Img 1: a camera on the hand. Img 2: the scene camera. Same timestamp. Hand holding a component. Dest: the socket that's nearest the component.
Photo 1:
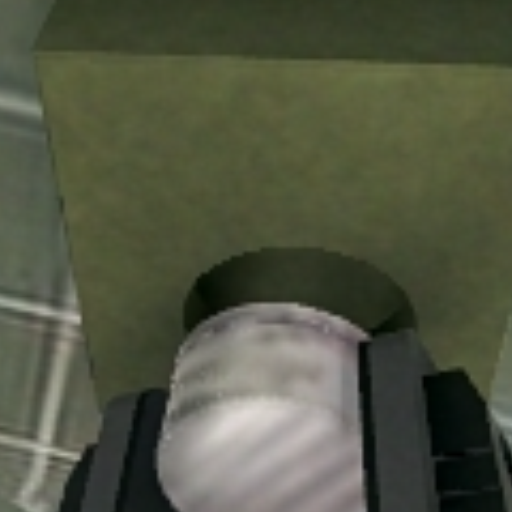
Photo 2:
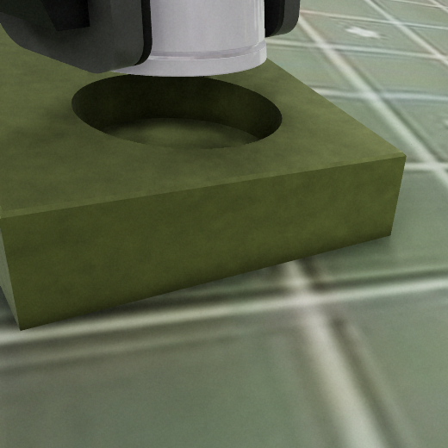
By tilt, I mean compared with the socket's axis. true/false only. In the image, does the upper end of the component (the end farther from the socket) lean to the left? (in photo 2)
true
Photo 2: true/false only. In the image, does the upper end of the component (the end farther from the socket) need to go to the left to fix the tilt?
false
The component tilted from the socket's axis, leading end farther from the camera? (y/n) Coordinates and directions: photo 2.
no
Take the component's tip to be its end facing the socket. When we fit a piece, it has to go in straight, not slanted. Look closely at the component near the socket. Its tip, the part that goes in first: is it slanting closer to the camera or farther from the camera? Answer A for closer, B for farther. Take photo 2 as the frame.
A
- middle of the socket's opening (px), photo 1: [297, 326]
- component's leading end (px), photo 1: [285, 383]
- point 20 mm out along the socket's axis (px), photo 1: [295, 454]
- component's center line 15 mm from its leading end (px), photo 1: [276, 480]
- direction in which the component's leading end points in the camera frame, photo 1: [0.15, -0.47, 0.87]
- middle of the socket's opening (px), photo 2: [183, 107]
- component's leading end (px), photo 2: [172, 53]
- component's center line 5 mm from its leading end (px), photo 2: [169, 23]
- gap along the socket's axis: 0.98 cm
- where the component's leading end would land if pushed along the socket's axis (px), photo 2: [173, 107]
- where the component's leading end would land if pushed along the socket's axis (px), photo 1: [286, 325]
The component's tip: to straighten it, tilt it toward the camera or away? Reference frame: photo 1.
Toward, by 7°.
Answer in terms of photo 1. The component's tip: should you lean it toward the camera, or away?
toward
